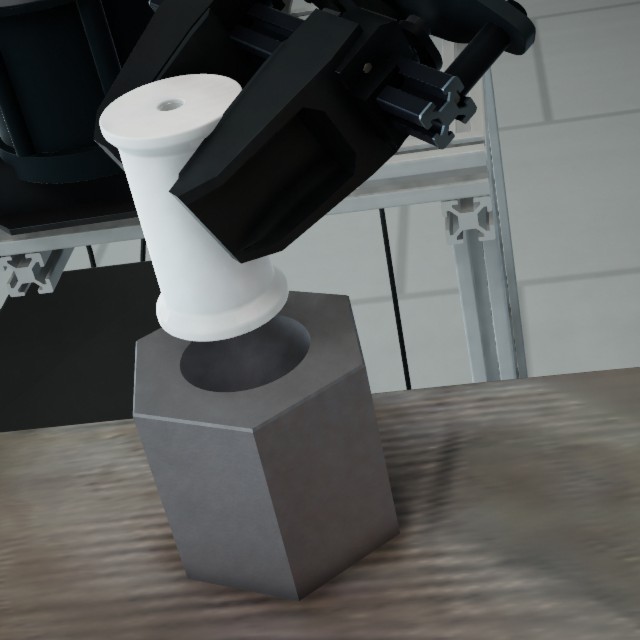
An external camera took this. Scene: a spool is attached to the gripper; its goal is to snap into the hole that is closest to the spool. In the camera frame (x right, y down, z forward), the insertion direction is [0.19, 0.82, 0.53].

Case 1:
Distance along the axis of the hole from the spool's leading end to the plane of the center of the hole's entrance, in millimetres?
15 mm
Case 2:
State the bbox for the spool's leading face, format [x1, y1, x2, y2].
[158, 266, 289, 342]
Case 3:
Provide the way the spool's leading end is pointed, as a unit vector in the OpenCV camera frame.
[0.18, 0.82, 0.55]
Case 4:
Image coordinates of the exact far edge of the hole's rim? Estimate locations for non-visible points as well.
[235, 318]
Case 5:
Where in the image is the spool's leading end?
[223, 303]
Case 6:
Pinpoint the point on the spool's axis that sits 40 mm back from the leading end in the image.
[181, 143]
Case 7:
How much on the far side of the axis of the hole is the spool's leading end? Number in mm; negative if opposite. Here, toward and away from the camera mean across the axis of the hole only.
-1
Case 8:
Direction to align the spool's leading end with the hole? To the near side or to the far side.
Far side
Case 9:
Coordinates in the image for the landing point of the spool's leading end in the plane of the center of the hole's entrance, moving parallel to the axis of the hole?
[238, 356]
